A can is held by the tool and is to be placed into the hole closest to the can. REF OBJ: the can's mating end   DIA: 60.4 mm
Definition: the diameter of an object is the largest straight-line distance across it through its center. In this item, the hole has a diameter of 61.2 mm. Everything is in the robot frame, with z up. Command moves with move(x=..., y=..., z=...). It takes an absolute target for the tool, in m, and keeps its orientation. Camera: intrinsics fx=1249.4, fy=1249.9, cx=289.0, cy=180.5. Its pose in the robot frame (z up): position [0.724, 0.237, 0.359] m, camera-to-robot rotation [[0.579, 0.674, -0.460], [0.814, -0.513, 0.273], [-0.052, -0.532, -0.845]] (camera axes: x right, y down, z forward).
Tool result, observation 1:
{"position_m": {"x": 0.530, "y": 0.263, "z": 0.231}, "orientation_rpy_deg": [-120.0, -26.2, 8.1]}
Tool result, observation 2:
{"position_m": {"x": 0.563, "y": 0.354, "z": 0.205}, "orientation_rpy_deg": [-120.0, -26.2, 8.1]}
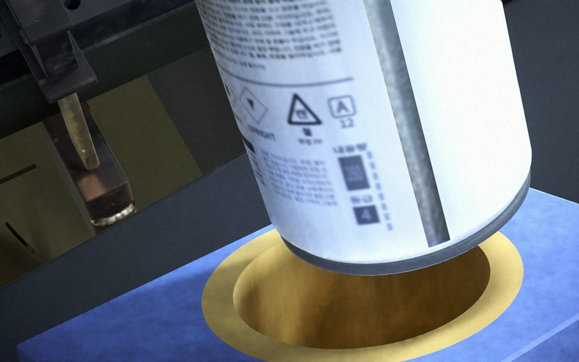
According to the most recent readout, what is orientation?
[-120.0, -26.2, 8.1]
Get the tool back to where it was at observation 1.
move(x=0.530, y=0.263, z=0.231)
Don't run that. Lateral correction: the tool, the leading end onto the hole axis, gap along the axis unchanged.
move(x=0.554, y=0.346, z=0.202)
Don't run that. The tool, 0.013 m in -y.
move(x=0.563, y=0.341, z=0.205)
